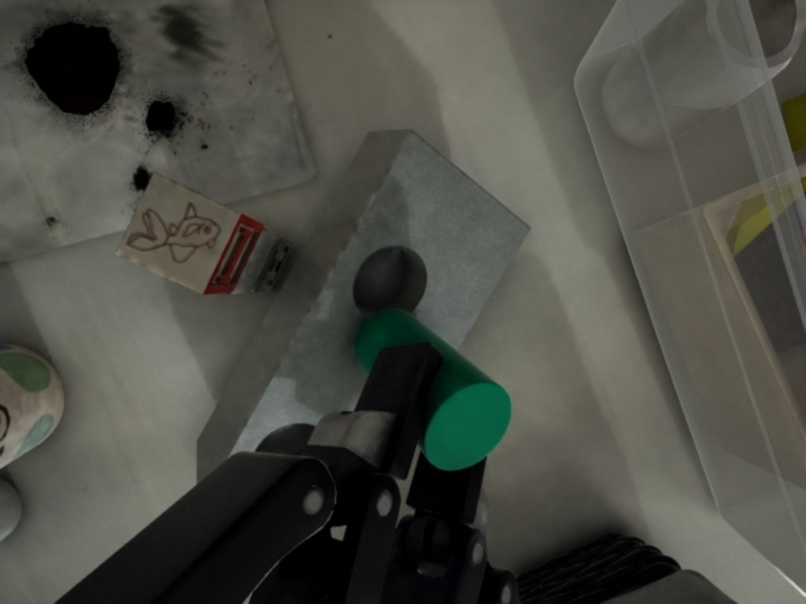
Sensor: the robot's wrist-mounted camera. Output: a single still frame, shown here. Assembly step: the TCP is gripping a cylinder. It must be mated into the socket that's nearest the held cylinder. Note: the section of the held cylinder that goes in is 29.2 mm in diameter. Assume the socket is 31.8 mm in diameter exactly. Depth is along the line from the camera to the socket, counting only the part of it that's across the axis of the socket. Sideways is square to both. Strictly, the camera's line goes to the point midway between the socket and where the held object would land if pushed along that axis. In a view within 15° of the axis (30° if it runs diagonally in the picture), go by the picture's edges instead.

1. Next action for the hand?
Shift the cylinder 17.5 mm toward the top of the picture and 14.7 mm nearer to the camera. Then push it straight in.
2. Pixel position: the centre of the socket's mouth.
(391, 285)
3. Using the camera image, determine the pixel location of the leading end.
(387, 341)
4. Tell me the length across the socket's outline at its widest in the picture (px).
82 px
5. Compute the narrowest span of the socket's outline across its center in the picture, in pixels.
69 px
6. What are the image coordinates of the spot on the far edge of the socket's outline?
(416, 308)
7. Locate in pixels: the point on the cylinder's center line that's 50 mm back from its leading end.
(450, 410)
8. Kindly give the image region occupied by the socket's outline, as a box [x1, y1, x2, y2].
[352, 245, 427, 322]
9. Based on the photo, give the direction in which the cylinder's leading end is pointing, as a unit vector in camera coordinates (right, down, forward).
[-0.41, -0.34, 0.85]
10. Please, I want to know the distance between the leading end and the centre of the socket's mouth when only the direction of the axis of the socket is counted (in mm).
1.9 mm
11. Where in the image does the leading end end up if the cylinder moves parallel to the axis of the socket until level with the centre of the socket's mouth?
(385, 339)
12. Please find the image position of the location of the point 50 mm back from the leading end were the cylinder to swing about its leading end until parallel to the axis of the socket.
(453, 408)
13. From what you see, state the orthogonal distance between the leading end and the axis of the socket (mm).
22.9 mm
